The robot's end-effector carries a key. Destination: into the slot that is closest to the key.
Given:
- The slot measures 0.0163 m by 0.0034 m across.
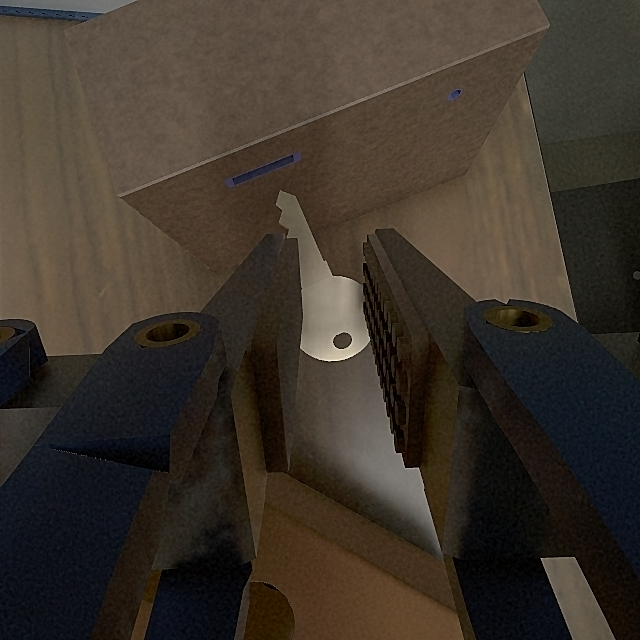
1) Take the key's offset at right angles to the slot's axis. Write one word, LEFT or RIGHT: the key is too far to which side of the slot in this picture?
RIGHT
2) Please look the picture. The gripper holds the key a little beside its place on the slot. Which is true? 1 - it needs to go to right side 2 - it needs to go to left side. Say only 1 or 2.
2
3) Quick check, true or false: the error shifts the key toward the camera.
False
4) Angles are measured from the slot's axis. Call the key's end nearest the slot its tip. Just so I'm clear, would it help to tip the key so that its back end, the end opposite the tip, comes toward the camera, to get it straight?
Yes
